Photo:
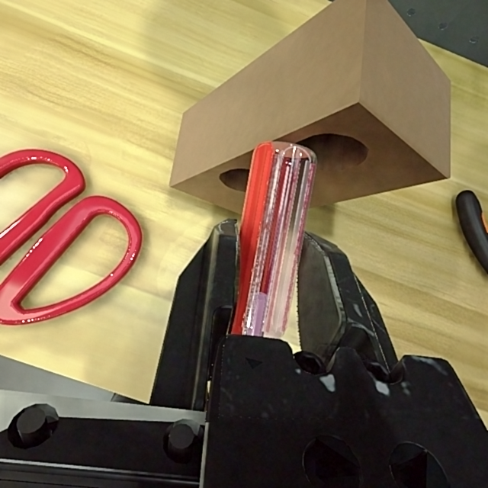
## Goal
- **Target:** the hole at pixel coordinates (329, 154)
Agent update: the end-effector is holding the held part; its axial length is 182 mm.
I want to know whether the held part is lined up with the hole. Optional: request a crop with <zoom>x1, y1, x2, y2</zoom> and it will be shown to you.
<zoom>100, 60, 400, 360</zoom>
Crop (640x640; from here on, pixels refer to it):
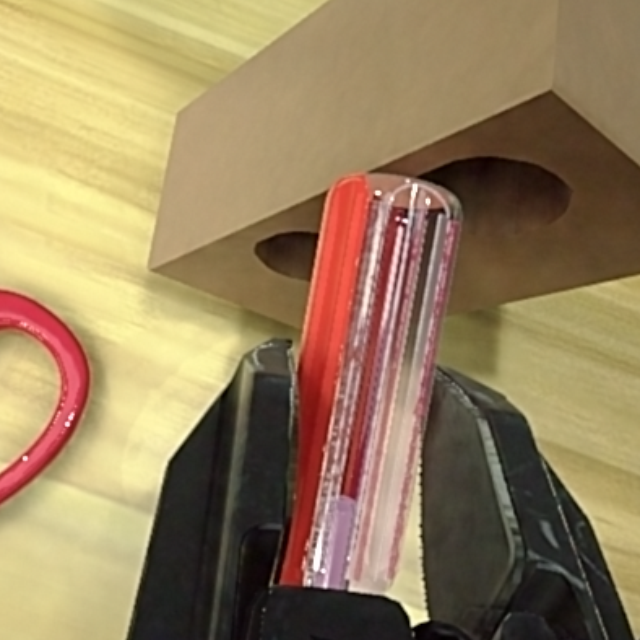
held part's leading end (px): (398, 188)
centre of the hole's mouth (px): (488, 200)
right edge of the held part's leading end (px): (463, 197)
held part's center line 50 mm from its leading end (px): (344, 492)
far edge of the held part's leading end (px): (401, 204)
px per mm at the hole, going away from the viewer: 3.0
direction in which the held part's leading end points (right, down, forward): [0.17, -0.98, -0.03]
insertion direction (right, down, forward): [0.13, -0.97, 0.22]
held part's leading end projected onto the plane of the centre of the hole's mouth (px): (399, 174)
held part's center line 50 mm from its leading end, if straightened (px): (361, 497)
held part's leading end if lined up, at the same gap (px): (487, 213)
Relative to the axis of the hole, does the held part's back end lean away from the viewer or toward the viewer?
away
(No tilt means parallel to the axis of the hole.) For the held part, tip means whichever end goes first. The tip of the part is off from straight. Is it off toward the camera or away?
toward
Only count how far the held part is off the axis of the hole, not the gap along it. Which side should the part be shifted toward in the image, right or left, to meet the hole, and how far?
Right, 15 mm
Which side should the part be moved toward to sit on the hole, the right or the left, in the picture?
right
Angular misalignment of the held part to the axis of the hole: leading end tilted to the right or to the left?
right
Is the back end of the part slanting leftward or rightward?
It slants leftward.
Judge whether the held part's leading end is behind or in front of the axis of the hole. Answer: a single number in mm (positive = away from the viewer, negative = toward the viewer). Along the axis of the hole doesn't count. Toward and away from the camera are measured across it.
-7
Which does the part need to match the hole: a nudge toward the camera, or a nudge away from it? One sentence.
It needs a nudge away from the camera.
